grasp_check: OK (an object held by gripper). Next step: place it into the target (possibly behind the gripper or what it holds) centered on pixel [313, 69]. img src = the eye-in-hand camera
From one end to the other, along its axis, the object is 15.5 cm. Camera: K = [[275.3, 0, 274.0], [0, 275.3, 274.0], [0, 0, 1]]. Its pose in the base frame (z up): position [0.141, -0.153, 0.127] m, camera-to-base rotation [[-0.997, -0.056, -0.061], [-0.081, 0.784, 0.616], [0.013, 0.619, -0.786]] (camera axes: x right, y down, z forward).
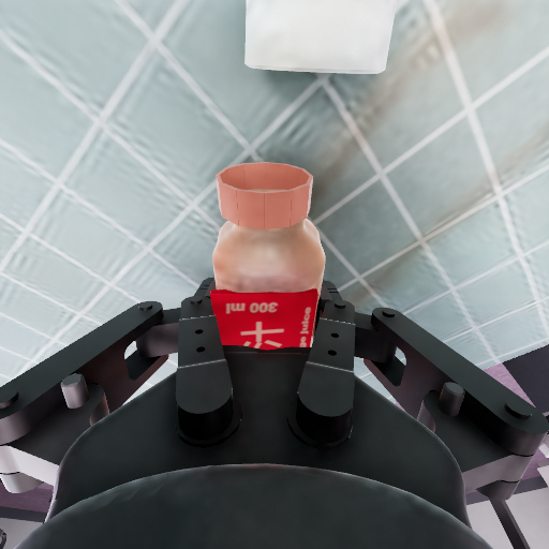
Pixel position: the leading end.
[264, 175]
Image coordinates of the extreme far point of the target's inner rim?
[310, 67]
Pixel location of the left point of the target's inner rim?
[252, 67]
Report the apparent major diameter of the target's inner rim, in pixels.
123
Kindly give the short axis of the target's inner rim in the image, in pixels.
4
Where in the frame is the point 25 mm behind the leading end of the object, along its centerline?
[264, 234]
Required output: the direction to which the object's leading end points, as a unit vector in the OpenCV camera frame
[0.02, -0.79, -0.61]
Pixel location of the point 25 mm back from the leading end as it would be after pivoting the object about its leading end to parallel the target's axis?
[264, 233]
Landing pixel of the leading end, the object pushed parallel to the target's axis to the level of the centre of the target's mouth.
[265, 67]
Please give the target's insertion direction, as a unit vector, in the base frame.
[0.05, -1.00, 0.00]
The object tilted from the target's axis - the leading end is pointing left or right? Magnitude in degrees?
0°
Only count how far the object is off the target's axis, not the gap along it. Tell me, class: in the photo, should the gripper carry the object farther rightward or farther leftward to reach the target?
It should carry it farther rightward.
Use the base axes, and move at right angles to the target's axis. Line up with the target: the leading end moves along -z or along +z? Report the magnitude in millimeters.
Unclear from this view: somewhere between 9.0 mm -z and 3.0 mm +z. A closer look or another angle would help.
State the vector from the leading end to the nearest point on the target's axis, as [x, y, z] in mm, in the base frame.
[-14.9, -0.8, -1.9]
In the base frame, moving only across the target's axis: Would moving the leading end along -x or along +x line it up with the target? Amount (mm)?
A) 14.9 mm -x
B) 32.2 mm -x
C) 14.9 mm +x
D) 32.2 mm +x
A
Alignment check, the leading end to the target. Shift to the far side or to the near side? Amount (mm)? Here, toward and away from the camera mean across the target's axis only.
Hard to tell from this view: probably between 1.0 mm to the near side and 18.0 mm to the far side. I'd look again from closer, or from another side.
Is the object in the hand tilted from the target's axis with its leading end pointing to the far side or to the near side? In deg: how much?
1° to the far side
